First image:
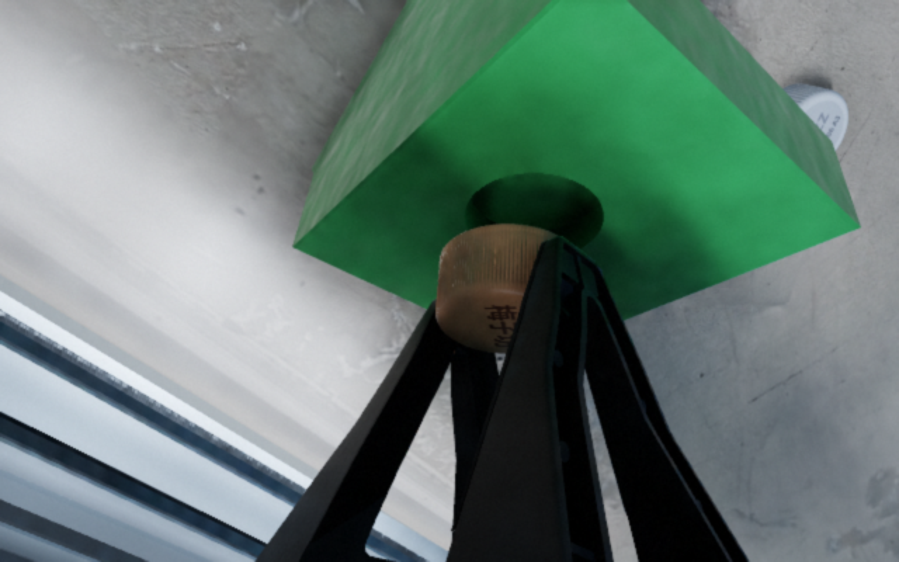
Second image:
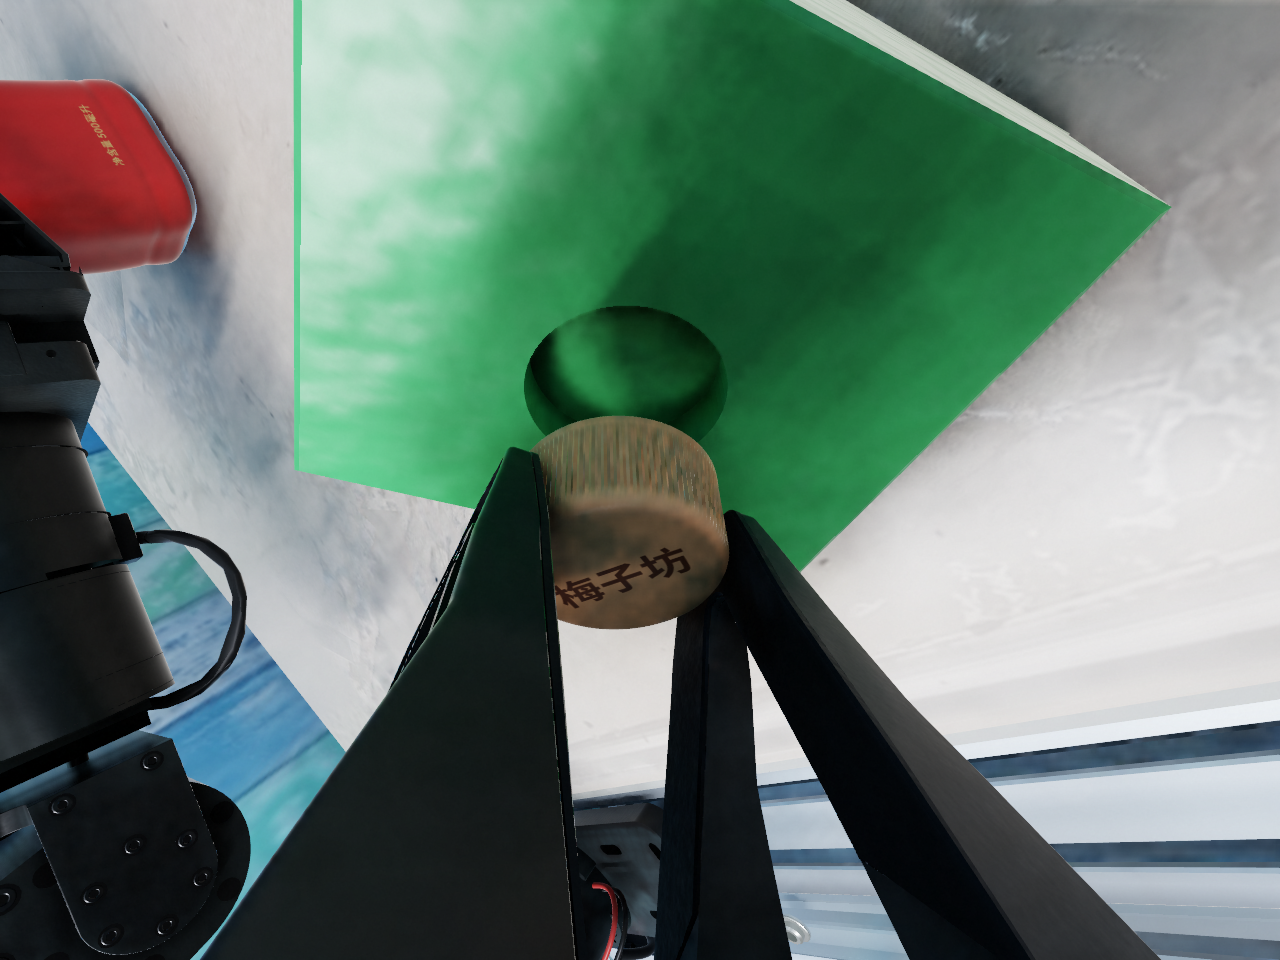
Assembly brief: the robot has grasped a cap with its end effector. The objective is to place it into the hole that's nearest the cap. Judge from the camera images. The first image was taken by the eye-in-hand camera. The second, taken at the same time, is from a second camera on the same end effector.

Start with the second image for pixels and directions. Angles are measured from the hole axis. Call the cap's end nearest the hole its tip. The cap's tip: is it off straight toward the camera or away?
Away, by 2°.
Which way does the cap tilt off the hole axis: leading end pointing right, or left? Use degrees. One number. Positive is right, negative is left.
-1
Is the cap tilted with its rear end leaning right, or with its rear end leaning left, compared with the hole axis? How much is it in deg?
1° right
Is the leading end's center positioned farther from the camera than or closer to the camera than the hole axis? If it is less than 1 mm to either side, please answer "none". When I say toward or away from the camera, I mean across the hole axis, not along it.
Farther
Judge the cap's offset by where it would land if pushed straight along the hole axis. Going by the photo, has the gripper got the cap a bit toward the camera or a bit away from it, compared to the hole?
A bit away from the camera, 6.1 mm.
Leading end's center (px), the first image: x=508, y=264
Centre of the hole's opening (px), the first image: x=533, y=220
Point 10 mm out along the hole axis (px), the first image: x=531, y=255
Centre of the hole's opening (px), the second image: x=626, y=395
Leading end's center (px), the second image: x=616, y=492
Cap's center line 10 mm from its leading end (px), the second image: x=618, y=545
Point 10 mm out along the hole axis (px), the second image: x=627, y=438
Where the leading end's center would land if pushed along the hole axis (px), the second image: x=616, y=424
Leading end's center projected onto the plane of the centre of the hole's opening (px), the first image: x=511, y=209
